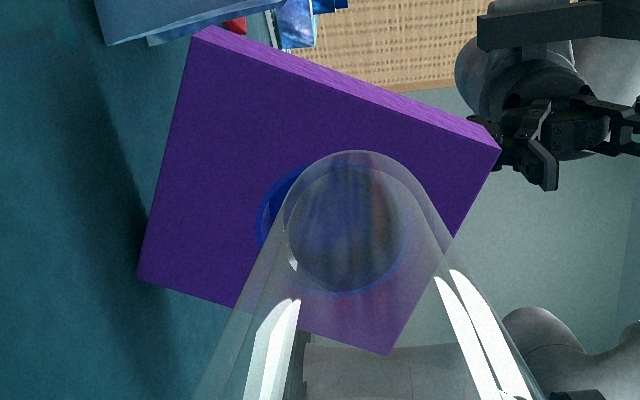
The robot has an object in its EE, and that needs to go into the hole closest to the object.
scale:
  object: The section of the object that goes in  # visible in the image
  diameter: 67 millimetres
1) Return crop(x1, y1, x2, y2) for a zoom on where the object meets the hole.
crop(200, 10, 590, 400)
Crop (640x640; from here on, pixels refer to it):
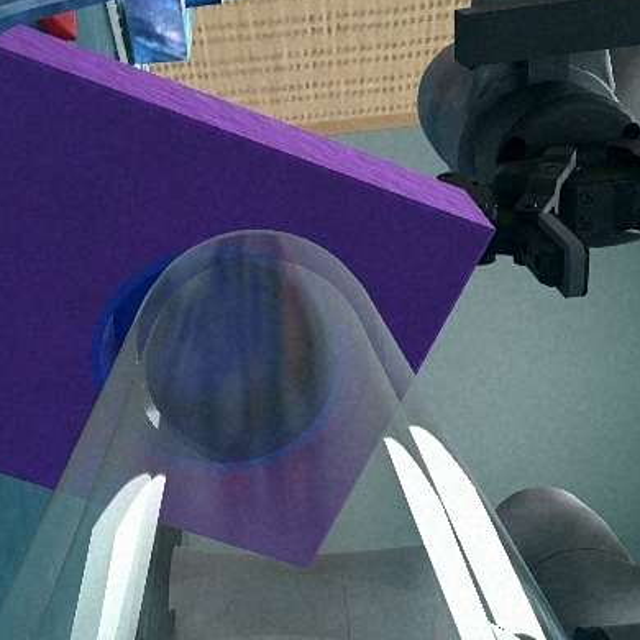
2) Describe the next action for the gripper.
Swing the object's tail end 11 degrees away from the camera, pivoting on its leading end. Move the object 10.7 mm left and 10.9 mm away from the camera. Then guide it straight in.
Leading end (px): (255, 347)
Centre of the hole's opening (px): (217, 366)
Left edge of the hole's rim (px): (100, 365)
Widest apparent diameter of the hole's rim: 235 px
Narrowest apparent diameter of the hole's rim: 204 px
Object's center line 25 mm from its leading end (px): (257, 378)
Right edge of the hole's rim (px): (336, 367)
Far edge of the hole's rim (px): (218, 463)
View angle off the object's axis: 18 degrees
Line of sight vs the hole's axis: 30 degrees
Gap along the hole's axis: 8.6 mm
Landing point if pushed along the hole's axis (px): (255, 333)
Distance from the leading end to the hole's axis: 15.3 mm
